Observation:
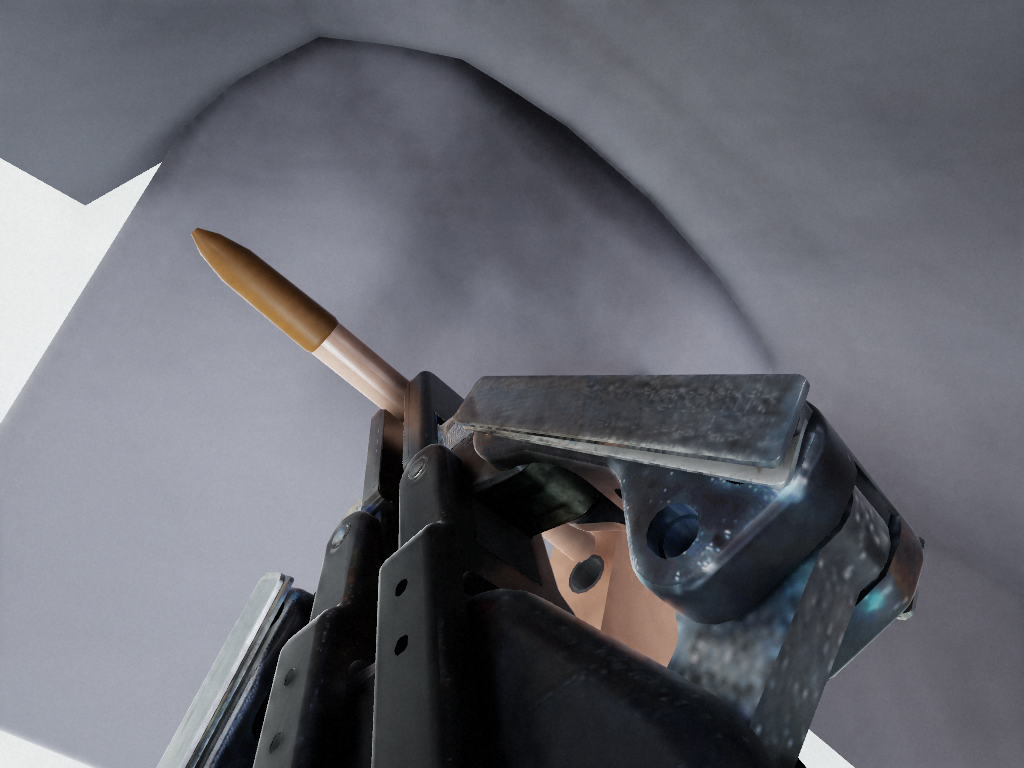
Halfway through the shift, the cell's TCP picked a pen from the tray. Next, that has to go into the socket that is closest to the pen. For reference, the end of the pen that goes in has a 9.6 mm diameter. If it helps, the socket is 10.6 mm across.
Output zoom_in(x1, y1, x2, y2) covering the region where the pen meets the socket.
zoom_in(530, 510, 650, 630)
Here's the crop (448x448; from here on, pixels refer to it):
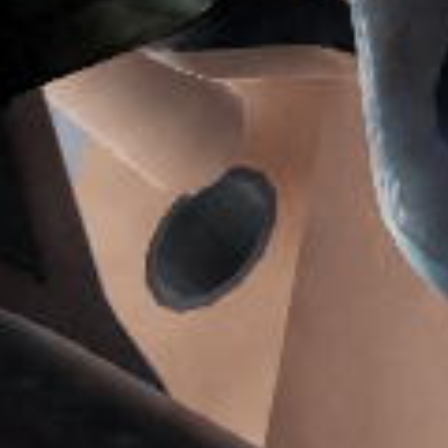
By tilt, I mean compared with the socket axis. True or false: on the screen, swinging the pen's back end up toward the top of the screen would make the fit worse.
False
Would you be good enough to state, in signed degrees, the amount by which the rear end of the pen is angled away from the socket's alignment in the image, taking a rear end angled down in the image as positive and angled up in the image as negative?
+3.8°
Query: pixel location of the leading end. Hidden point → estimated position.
(206, 145)
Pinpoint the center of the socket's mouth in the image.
(209, 237)
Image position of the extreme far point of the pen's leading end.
(178, 120)
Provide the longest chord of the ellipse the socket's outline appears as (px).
135
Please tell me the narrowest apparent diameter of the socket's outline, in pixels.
84
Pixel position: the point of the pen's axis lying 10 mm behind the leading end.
(121, 75)
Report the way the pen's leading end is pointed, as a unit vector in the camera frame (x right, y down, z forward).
[0.69, 0.63, 0.36]
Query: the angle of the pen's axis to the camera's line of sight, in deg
53.5
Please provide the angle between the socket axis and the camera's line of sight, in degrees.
52.9
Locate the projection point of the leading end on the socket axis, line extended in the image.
(164, 195)
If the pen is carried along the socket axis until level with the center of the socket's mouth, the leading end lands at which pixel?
(251, 188)
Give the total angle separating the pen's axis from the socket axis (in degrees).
3.9
